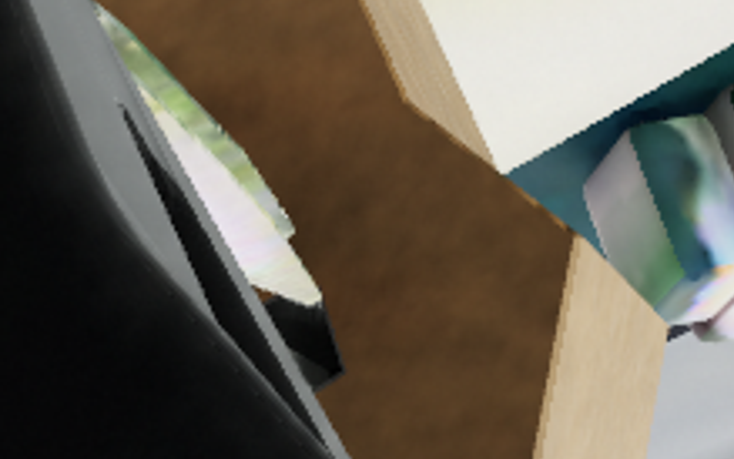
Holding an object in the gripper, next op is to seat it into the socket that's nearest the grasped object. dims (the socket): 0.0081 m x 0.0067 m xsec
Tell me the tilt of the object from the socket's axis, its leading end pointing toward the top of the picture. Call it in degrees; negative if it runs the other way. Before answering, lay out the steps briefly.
Leading end at (299, 264)
20 mm back along its center line: (244, 226)
If it were straight, that would be at (200, 195)
The difference has a component of 34.6 px toward the bottom of the picture
At about 13.96 px/mm, that's 34.6 / 13.96 = 2.5 mm
Its rear end leans asin(2.5 / 20) = 7° that way, so its leading end points toward the top of the picture
Final answer: 7
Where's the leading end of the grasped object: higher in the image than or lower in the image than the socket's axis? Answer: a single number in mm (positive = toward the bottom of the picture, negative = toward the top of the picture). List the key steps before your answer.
Leading end at (299, 264), socket at (291, 345)
Gap along the axis ≈ 9.1 mm
Pushed straight in, it lands at (338, 291)
Its miss has a component of 48.9 px toward the top of the picture
Scale that way ≈ 12.23 px/mm
Offset = 48.9 / 12.23 = 4.0 mm
Final answer: -4.0
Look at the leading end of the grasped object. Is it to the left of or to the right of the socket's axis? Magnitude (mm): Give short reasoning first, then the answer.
Leading end at (299, 264), socket at (291, 345)
Gap along the axis ≈ 9.1 mm
Pushed straight in, it lands at (338, 291)
Its miss has a component of 49.9 px right
Scale that way ≈ 11.93 px/mm
Offset = 49.9 / 11.93 = 4.2 mm
Final answer: right, 4.2 mm
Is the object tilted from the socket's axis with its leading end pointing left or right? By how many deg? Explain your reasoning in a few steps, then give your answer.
Leading end at (299, 264)
20 mm back along its center line: (244, 226)
If it were straight, that would be at (200, 195)
The difference has a component of 41.0 px right
At about 13.65 px/mm, that's 41.0 / 13.65 = 3.0 mm
Its rear end leans asin(3.0 / 20) = 9° that way, so its leading end points left
Final answer: left, 9 degrees
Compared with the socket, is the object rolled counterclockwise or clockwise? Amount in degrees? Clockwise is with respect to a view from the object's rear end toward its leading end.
counterclockwise, 3 degrees
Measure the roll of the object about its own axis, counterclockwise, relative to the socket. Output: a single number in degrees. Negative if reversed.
3
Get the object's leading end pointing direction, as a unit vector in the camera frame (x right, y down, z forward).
[0.30, 0.23, 0.93]
